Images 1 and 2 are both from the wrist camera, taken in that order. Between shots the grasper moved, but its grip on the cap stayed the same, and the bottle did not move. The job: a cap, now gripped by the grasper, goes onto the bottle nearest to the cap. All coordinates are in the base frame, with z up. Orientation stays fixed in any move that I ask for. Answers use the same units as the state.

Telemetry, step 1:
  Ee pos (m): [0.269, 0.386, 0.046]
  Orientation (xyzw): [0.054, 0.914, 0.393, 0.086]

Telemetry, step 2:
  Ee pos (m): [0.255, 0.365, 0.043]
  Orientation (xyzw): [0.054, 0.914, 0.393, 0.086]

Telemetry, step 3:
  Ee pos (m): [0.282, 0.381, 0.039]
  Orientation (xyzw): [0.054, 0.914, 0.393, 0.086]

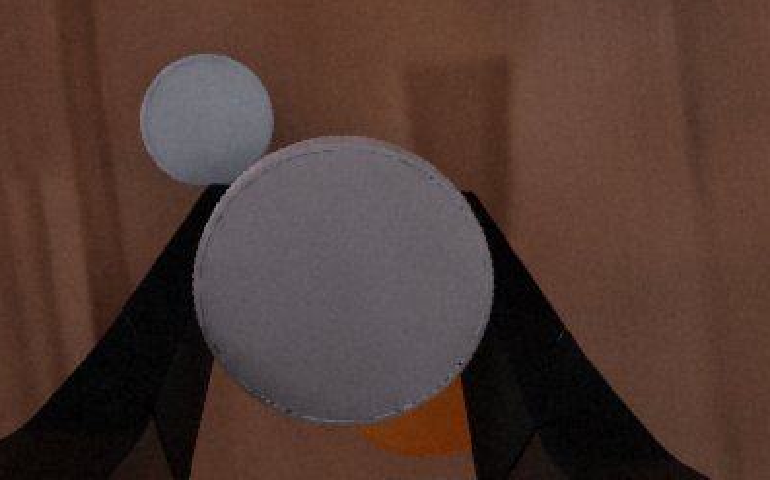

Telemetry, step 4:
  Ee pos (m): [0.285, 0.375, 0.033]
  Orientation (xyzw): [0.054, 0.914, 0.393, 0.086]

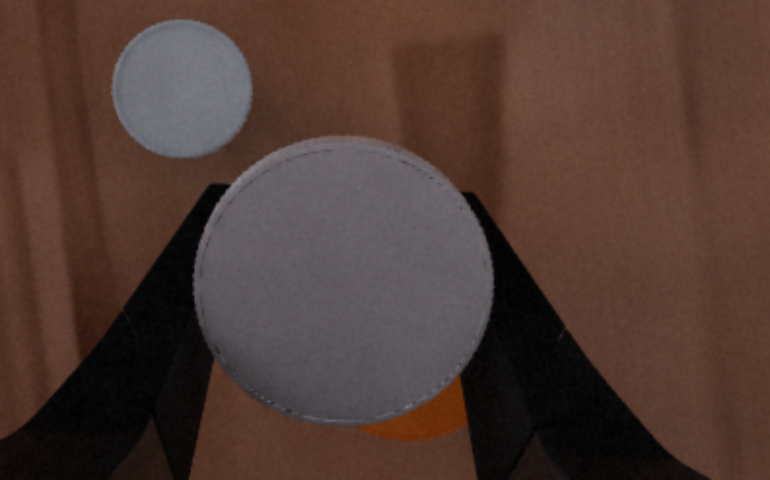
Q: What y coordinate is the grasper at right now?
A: 0.375
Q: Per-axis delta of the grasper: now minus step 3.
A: [0.003, -0.006, -0.006]
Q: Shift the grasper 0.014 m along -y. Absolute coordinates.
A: [0.285, 0.361, 0.033]
